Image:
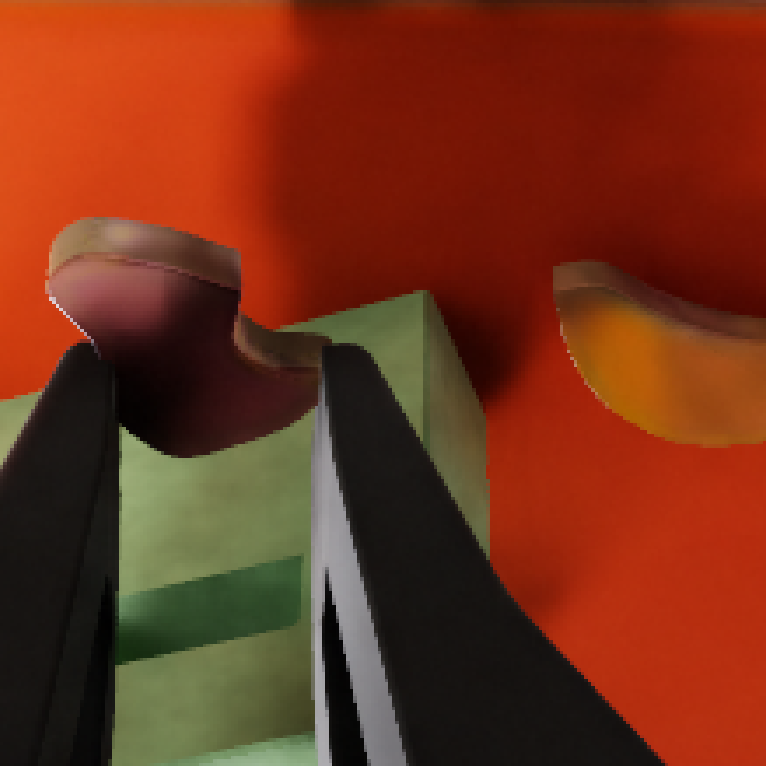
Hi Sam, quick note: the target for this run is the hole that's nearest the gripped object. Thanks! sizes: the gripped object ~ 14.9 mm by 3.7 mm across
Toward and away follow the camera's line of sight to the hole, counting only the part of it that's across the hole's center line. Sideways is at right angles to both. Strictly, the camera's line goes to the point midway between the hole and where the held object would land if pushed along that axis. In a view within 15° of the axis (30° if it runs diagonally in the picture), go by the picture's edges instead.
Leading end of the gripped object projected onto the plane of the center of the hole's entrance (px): [361, 619]
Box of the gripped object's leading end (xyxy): [181, 371, 335, 469]
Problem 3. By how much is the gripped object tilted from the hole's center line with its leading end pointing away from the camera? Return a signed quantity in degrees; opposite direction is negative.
6
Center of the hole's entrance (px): [190, 613]
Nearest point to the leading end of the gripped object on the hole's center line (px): [78, 424]
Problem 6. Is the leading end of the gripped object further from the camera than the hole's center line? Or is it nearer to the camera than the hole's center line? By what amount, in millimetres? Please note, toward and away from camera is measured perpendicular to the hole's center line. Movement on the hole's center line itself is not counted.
10.2 mm nearer
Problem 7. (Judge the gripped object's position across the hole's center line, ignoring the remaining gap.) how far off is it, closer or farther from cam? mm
closer, 10.2 mm
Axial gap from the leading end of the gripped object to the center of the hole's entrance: 20.8 mm
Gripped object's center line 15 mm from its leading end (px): [142, 294]
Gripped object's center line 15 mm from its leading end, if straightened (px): [171, 257]
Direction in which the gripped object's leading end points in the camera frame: [0.49, 0.61, 0.63]
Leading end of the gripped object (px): [257, 420]
